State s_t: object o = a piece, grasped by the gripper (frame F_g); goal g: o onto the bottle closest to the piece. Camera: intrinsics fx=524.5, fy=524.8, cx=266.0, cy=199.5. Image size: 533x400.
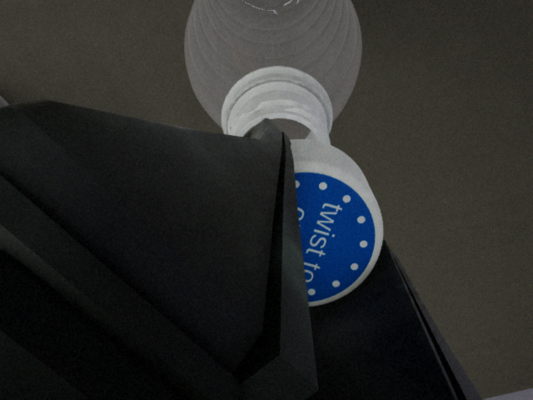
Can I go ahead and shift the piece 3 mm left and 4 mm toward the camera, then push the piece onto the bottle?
Not yet. That move goes the wrong way. Tilt the piece's rear end 16 degrees away from the camera, pivoting on its leading end. Shift the piece 3 mm left and 4 mm away from the camera. Then guide it straight on.
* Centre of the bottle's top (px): x=279, y=156
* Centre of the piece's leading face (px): x=299, y=209
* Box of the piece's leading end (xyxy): [227, 138, 371, 273]
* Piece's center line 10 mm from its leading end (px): x=302, y=228
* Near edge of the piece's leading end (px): x=292, y=139
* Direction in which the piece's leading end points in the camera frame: [0.00, -0.35, 0.94]
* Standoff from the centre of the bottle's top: 29 mm
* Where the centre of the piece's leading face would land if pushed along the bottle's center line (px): x=291, y=140
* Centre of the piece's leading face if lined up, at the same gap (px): x=284, y=226
